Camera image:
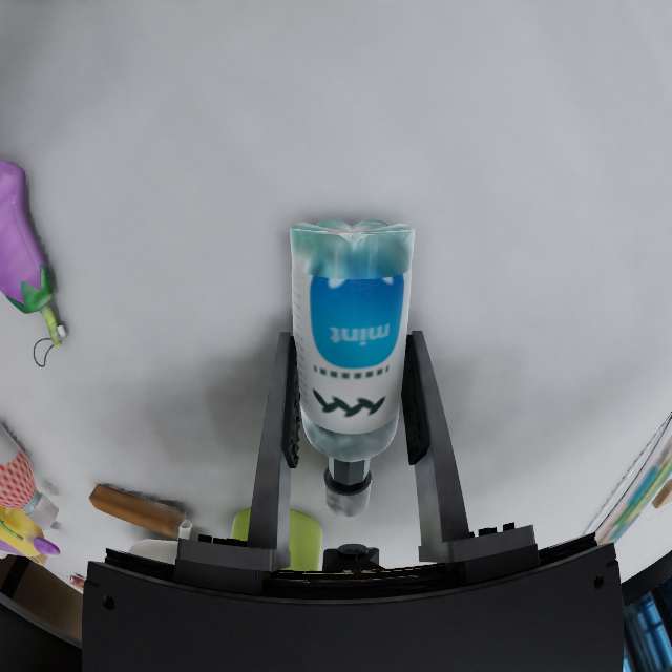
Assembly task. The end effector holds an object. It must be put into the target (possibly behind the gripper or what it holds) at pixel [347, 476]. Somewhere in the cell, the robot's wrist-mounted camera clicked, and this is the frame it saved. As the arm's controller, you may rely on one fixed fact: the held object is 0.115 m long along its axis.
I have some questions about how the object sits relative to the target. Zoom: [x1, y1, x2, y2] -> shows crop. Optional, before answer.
[250, 400, 420, 570]
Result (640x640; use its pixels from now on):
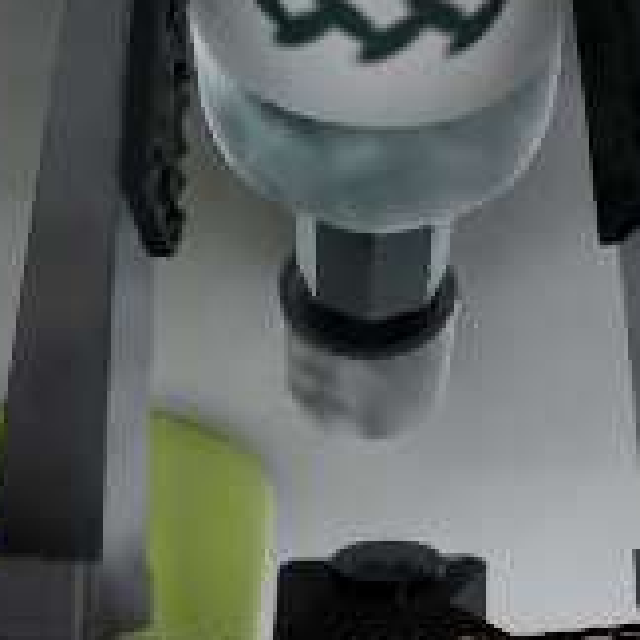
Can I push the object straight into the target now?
No. Shift the object 1.9 mm further from the camera. Then slide it straight in.
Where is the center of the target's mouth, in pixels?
[367, 287]
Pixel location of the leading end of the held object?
[372, 265]
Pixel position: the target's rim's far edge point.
[370, 230]
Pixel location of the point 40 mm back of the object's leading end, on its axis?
[378, 33]
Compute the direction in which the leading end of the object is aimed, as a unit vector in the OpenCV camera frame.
[0.01, 0.90, 0.44]
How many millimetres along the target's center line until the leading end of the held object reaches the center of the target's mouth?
7.4 mm
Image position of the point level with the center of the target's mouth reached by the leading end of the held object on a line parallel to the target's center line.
[371, 298]
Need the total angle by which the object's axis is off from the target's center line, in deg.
2°
